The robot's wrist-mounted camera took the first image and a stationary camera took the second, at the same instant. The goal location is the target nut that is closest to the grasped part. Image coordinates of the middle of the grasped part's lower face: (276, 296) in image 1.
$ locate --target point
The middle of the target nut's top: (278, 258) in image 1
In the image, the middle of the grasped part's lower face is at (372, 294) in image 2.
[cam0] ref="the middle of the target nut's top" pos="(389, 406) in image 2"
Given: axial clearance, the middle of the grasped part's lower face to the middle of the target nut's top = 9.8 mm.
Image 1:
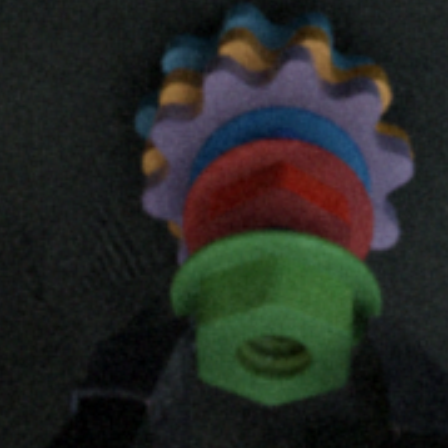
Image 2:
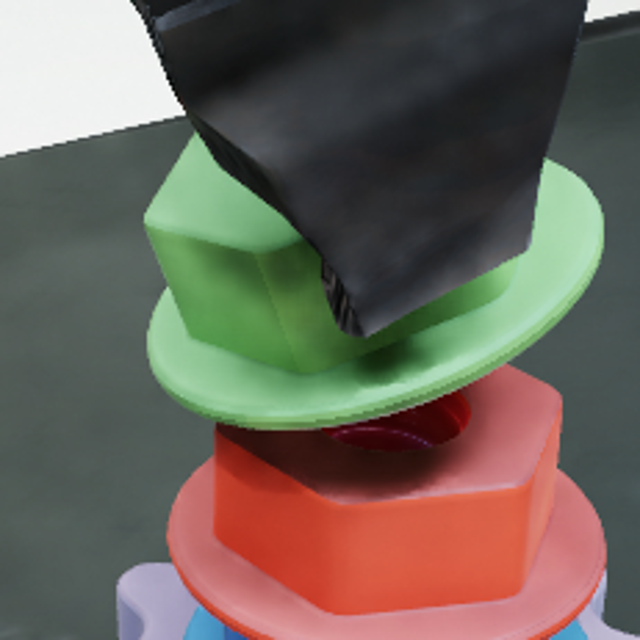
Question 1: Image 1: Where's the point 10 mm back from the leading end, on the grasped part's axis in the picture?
(273, 344)

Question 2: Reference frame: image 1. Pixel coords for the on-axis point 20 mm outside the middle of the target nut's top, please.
(278, 319)

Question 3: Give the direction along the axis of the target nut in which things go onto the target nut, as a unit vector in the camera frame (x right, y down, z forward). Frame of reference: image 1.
[-0.05, -0.27, 0.96]

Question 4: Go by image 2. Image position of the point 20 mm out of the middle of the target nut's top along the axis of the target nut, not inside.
(405, 168)

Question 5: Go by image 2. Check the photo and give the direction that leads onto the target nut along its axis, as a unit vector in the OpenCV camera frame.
[0.03, 0.86, 0.52]

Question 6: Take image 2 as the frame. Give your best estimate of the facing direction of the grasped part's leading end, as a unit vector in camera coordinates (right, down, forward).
[0.37, 0.79, 0.49]

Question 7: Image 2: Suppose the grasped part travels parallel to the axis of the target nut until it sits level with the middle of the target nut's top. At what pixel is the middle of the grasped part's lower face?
(366, 405)

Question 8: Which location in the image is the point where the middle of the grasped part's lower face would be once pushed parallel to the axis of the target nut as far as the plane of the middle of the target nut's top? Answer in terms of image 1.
(276, 267)

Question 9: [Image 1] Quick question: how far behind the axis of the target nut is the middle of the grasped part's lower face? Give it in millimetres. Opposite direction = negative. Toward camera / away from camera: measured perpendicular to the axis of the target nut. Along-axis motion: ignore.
1.8

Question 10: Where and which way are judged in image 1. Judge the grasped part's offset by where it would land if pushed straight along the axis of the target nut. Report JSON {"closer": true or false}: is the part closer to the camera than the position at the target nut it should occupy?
{"closer": false}

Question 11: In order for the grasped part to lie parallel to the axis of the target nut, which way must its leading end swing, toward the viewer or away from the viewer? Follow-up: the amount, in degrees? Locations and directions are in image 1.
Away, 20°

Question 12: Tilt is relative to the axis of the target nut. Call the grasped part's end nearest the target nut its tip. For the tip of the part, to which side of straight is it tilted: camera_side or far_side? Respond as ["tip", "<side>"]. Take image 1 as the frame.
["tip", "camera_side"]

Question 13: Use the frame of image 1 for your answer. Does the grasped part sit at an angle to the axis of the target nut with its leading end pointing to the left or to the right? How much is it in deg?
Right, 2°

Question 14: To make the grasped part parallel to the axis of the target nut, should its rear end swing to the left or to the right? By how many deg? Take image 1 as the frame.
Right, 2°
